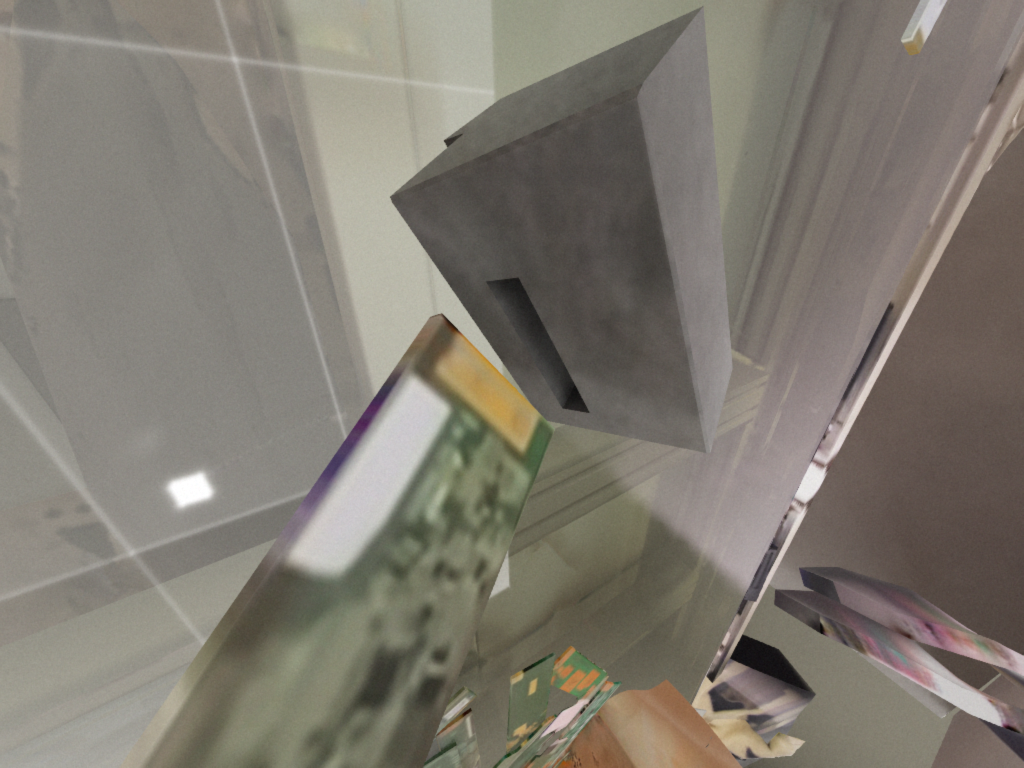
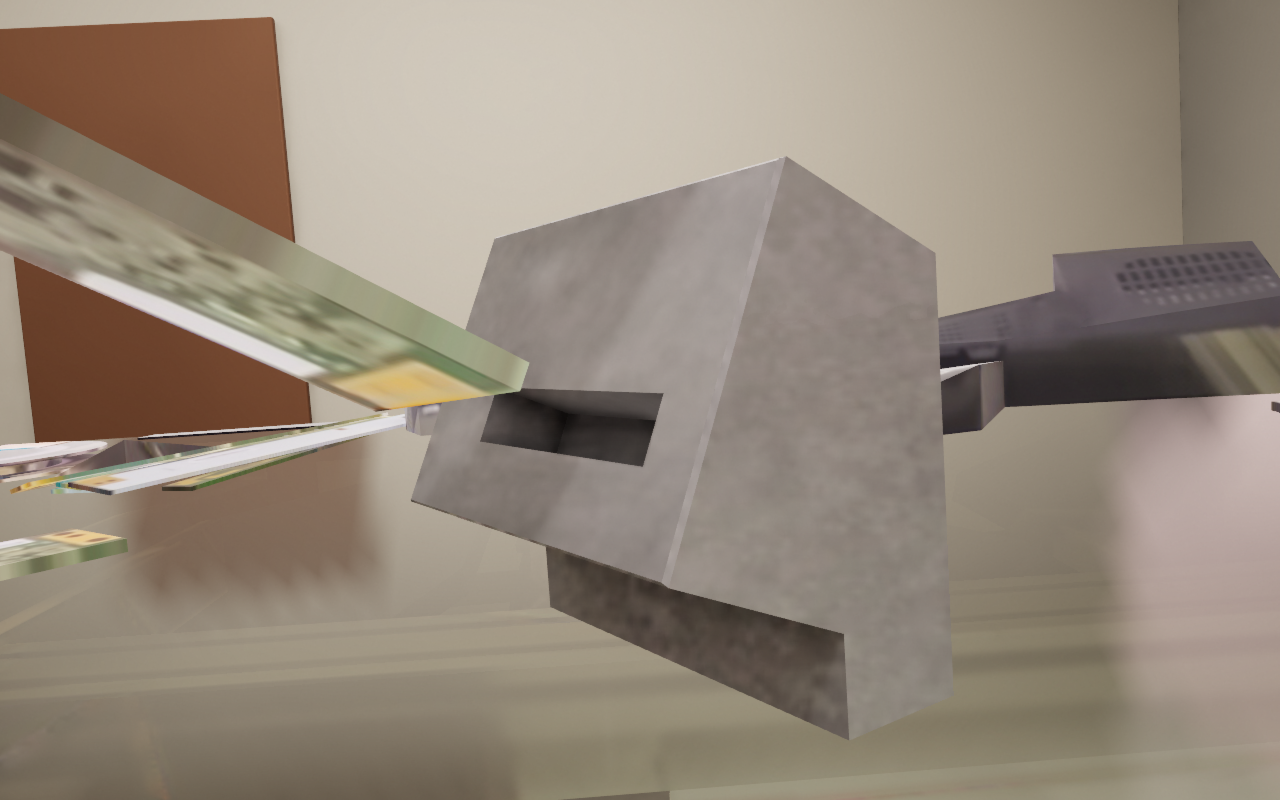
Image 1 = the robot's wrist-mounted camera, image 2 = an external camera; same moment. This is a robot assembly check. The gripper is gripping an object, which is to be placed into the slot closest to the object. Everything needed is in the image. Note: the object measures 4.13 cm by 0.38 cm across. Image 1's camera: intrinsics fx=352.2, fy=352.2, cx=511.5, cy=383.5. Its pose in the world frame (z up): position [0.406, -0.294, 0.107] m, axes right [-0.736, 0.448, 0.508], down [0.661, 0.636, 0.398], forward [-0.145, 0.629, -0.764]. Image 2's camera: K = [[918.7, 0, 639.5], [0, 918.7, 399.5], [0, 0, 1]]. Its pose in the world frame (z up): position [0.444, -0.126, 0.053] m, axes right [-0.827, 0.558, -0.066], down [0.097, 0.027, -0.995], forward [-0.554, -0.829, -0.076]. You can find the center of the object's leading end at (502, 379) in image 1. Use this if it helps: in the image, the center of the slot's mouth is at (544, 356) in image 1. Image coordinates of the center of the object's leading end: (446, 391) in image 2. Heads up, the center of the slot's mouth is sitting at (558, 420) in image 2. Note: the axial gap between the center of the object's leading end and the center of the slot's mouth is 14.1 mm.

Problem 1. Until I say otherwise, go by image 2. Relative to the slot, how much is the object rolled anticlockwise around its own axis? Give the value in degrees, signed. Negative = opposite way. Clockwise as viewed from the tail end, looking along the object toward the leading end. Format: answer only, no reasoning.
7
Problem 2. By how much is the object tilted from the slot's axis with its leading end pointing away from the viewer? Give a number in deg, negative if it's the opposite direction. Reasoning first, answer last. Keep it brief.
If it were straight, the object would be seen about 69° from end-on
It's seen about 67° from end-on
Its tail end leans 69 - 67 = 2° toward the viewer, so its leading end points away from the viewer
So: 2
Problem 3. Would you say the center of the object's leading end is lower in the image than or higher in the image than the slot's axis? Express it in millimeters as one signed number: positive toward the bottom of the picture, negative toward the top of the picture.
1.4
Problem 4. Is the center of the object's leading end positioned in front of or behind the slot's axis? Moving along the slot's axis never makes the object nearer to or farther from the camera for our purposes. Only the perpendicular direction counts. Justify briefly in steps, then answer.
Image 2: leading end at (446, 391), slot at (558, 420)
Image 1: leading end at (502, 379), slot at (544, 356)
Let g be the gap along the axis, d the offset away from image 2's camera, and s the offset downward in image 2
s ≈ 1.4 mm
In image 2 it looks 16.0 mm out along the axis: 0.88 g + 0.47 d = 16.0
In image 1 it looks 9.1 mm out along the axis: 0.84 g - 0.43 d + 0.32 s = 9.1
Solving: g = 14.2 mm, d = 7.5 mm
So: behind
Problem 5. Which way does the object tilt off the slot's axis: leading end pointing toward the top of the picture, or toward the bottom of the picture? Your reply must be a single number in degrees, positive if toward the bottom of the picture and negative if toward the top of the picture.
5
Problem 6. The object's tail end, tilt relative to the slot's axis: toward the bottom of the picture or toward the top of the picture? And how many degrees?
5° up
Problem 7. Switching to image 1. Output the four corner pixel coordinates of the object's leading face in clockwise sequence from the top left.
(432, 313), (444, 309), (555, 429), (543, 428)
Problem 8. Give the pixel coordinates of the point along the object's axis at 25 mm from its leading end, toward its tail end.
(448, 484)
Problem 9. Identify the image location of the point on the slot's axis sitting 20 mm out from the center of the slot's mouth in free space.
(506, 420)
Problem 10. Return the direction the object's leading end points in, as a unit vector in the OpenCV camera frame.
[0.38, -0.80, 0.47]
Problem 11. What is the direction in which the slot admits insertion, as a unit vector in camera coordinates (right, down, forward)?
[0.47, -0.77, 0.44]
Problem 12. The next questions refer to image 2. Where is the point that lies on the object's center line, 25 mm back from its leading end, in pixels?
(274, 311)
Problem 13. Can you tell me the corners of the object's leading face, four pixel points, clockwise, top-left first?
(389, 391), (529, 362), (520, 391), (380, 413)
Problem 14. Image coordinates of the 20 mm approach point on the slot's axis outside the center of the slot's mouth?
(429, 374)
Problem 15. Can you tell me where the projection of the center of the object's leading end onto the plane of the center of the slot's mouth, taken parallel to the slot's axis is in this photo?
(532, 421)
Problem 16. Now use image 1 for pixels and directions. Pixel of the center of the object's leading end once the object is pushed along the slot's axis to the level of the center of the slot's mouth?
(530, 333)
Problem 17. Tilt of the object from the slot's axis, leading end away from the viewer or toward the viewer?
away
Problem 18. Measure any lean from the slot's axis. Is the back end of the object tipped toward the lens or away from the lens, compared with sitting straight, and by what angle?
Toward the lens, 2°
